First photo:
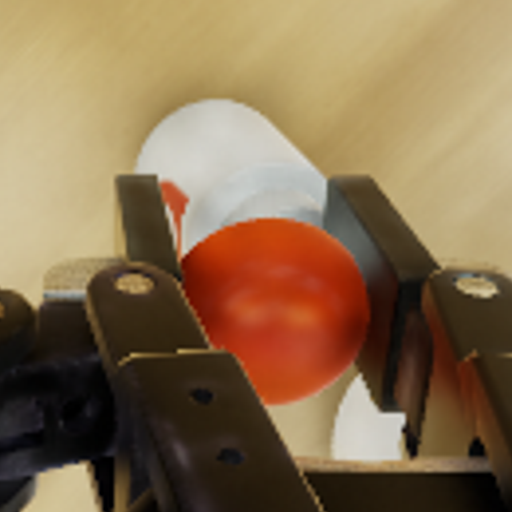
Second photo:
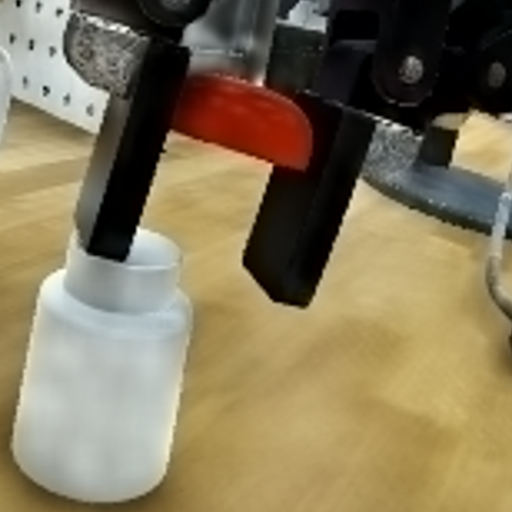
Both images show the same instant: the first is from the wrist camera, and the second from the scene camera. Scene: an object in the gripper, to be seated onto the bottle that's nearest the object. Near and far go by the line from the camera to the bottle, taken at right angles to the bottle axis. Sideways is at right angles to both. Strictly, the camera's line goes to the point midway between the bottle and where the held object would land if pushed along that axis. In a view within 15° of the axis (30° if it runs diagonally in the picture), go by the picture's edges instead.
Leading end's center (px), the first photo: (261, 301)
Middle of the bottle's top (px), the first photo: (292, 266)
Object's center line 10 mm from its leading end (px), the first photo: (274, 341)
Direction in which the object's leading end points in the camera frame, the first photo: [0.02, -0.47, 0.89]
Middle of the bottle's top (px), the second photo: (127, 243)
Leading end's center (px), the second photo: (227, 147)
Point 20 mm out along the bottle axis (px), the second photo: (145, 142)
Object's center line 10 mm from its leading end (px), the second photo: (243, 94)
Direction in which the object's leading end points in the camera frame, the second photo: [-0.28, 0.94, 0.20]
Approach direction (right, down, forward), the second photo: [-0.16, 0.92, 0.37]
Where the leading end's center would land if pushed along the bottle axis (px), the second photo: (203, 260)
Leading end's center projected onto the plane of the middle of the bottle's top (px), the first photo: (217, 243)
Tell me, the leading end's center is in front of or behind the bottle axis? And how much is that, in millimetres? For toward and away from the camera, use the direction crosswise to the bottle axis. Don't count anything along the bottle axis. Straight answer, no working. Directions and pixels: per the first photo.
In front, 12.8 mm
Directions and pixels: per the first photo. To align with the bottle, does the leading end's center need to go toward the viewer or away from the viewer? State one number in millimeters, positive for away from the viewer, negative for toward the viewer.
12.8
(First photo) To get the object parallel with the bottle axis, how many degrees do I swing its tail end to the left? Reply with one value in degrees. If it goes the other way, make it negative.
-12
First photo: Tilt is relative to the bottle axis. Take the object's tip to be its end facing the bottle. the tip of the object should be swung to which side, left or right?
left
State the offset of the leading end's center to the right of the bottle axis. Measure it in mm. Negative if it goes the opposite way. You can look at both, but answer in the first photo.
-7.4
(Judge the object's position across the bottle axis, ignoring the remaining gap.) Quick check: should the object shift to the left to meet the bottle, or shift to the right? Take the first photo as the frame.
It should shift to the right.
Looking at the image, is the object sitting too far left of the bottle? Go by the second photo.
No
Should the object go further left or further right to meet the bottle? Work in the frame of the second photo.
left
